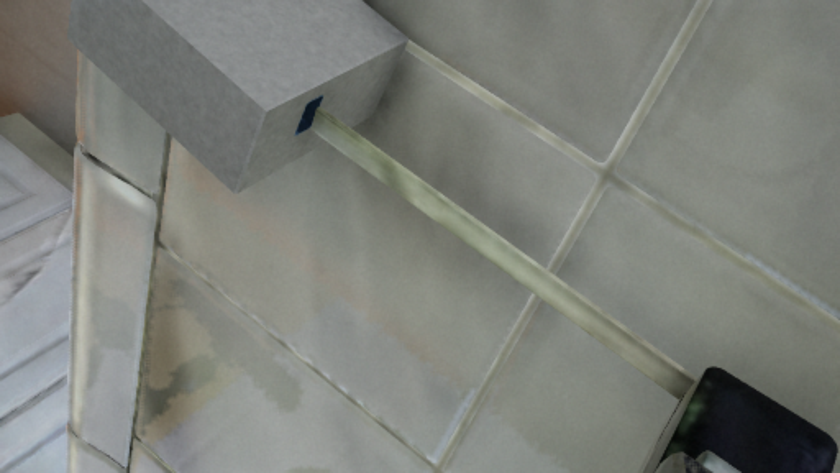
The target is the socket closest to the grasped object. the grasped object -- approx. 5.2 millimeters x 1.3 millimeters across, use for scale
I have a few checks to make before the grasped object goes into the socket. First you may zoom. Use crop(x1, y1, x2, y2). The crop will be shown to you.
crop(260, 70, 430, 240)
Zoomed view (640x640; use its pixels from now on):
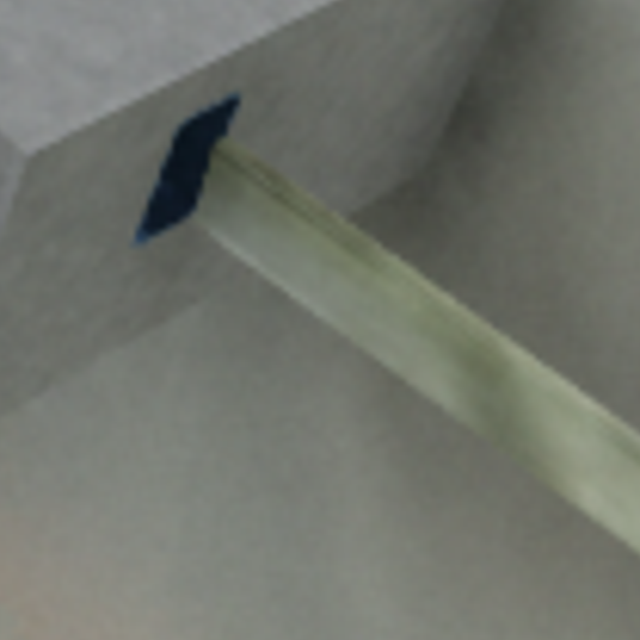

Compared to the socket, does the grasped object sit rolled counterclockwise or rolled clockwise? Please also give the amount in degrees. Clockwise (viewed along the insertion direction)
Unclear from this view: somewhere between 11° clockwise and 18° counterclockwise. A closer look or another angle would help.

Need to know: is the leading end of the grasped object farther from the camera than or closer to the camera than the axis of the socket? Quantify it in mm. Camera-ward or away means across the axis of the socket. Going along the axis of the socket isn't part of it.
0.2 mm closer

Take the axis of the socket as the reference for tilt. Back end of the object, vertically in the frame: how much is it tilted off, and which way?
5°, up

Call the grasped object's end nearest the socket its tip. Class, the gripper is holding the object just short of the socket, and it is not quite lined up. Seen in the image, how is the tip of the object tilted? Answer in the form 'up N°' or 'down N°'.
down 5°

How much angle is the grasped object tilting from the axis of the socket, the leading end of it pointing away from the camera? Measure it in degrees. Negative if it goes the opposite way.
8
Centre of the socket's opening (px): (186, 170)
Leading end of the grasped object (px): (211, 180)
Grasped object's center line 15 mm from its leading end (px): (428, 339)
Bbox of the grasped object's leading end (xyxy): [191, 134, 231, 225]
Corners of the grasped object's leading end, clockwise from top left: (215, 141), (231, 134), (208, 218), (191, 225)
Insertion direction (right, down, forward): [-0.74, -0.65, 0.18]
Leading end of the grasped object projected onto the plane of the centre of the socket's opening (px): (191, 162)
